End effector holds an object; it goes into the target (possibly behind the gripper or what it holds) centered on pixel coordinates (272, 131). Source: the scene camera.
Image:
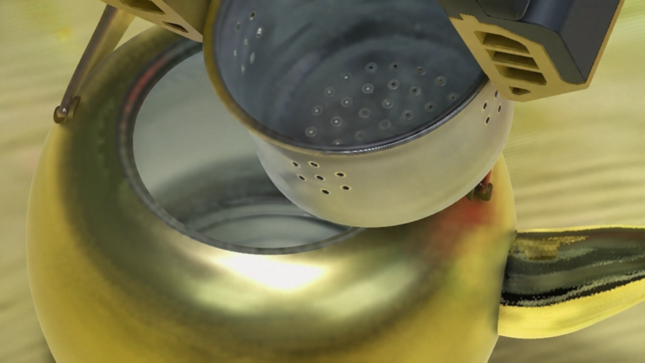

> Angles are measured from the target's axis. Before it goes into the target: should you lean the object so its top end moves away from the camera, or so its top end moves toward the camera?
away

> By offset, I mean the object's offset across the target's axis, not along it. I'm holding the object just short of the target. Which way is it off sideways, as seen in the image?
Right.

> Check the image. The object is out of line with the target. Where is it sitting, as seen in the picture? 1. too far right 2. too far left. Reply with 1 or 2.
1

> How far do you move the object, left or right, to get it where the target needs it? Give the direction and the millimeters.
29 mm left

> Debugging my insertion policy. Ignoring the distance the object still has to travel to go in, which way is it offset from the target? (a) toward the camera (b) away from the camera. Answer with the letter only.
a

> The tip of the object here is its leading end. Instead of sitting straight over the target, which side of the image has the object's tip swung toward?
Right

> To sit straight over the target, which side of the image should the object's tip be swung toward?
Left

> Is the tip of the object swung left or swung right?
It's swung right.
